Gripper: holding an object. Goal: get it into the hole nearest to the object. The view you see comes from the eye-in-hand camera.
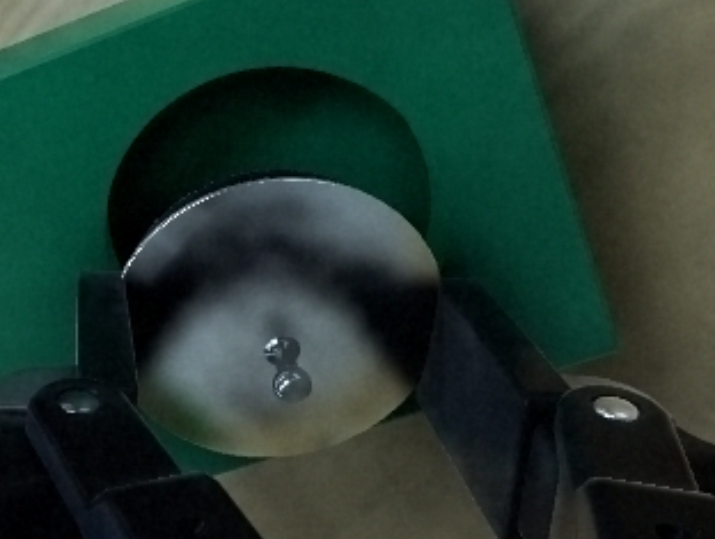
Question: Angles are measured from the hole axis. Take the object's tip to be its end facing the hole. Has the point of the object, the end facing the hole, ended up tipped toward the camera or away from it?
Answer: Toward the camera
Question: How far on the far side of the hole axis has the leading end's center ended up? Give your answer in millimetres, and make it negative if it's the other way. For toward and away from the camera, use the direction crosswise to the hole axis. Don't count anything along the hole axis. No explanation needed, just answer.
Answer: +8.5
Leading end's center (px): (267, 298)
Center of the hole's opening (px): (273, 233)
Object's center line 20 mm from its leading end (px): (289, 376)
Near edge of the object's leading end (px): (234, 174)
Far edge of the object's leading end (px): (297, 409)
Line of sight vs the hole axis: 21°
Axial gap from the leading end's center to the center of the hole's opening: 4.8 mm
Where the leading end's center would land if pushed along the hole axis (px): (264, 286)
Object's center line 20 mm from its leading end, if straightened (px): (280, 355)
